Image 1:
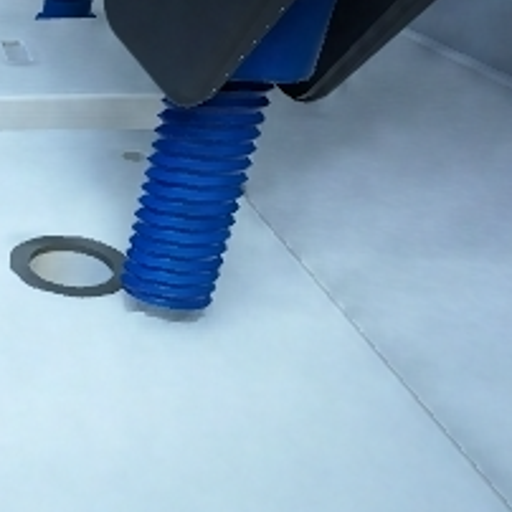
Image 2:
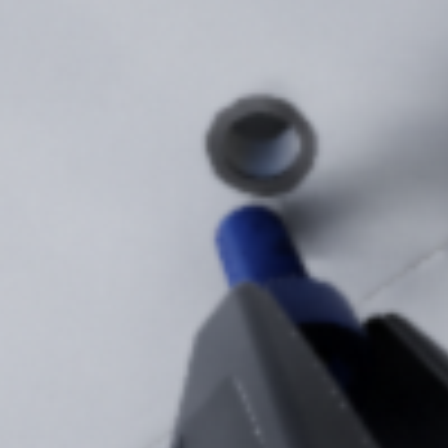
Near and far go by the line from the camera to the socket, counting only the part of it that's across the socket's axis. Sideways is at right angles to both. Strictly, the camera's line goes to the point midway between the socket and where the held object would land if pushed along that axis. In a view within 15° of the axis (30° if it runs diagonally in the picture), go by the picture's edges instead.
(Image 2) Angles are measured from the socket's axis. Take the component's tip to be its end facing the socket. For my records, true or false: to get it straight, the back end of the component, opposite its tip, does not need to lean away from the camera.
False
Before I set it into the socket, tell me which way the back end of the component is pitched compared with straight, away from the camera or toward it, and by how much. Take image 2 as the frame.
Toward the camera by 4°
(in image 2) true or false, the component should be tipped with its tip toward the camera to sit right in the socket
true
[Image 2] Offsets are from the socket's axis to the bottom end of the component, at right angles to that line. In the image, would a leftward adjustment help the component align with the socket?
No
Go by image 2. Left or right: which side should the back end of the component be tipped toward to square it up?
Left
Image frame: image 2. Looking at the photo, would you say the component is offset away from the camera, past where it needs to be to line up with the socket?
Yes
